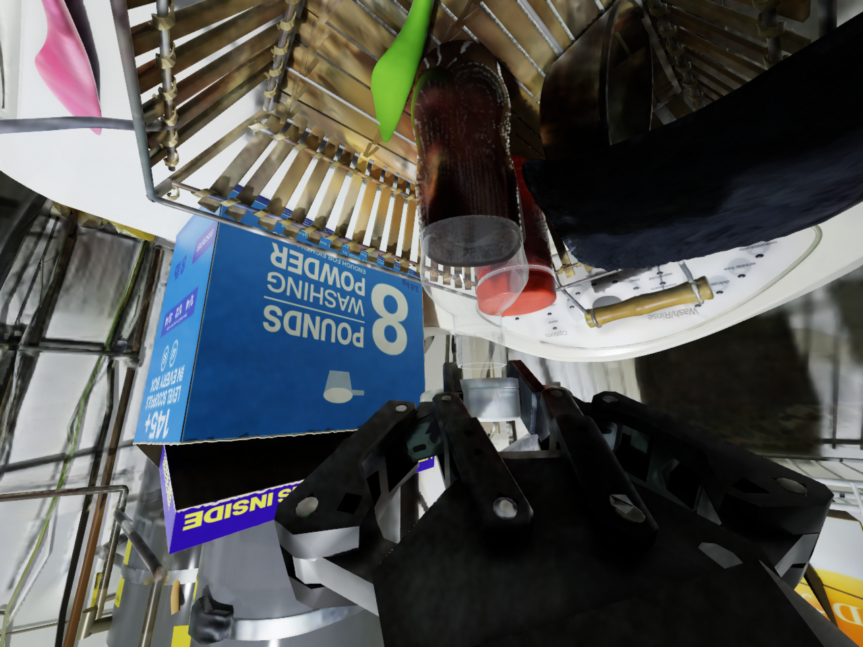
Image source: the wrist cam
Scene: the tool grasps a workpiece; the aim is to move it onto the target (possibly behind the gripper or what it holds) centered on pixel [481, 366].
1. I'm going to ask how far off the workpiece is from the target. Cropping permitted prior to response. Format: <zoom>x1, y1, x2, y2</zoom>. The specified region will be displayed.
<zoom>420, 330, 530, 440</zoom>
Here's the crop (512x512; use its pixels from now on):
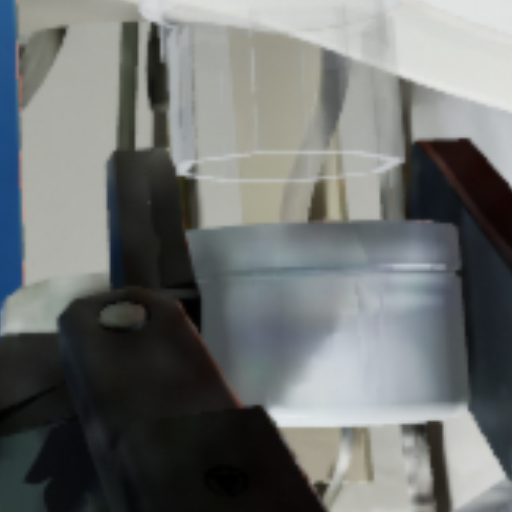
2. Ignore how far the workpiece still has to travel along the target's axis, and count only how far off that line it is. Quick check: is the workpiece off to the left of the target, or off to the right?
It's off to the right.
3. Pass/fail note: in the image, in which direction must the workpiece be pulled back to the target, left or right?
Left
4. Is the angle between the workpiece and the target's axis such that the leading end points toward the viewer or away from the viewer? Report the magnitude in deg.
toward, 1°
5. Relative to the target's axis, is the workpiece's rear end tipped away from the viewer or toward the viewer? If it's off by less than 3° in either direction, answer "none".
none
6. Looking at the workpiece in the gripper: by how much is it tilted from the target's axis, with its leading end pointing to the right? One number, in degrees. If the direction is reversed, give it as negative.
0
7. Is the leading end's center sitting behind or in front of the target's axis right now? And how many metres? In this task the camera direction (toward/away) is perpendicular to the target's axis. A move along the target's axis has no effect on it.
Can't tell exactly from this view: probably between 0.0140 m in front and 0.0020 m in front. I'd look again from closer, or from another side.
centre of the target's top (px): (284, 167)
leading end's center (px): (310, 231)
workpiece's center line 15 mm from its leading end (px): (320, 374)
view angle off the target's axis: 82°
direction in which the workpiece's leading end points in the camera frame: [-0.02, -0.97, 0.26]
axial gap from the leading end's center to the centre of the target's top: 0.0076 m
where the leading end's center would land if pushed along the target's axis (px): (306, 162)
